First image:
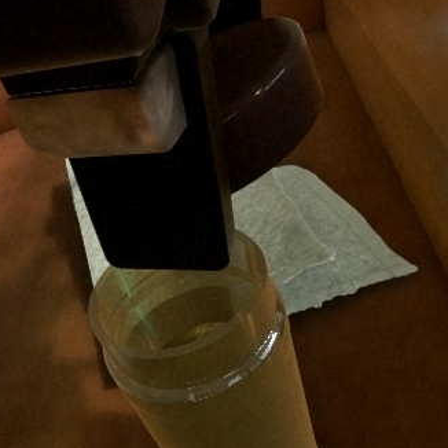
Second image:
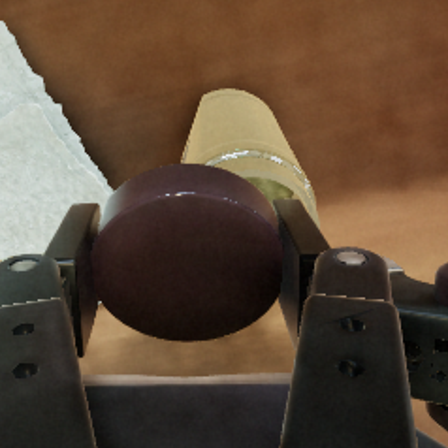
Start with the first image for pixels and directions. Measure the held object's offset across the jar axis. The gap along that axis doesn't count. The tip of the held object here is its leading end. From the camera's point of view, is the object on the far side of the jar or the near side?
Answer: The far side
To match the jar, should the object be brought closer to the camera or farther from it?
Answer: Closer
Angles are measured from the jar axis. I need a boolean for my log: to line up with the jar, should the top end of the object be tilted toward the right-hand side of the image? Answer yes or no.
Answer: yes
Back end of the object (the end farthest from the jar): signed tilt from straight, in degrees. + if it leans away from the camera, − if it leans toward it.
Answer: 4°
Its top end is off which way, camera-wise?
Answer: Away from the camera.
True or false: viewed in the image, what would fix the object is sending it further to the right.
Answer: False
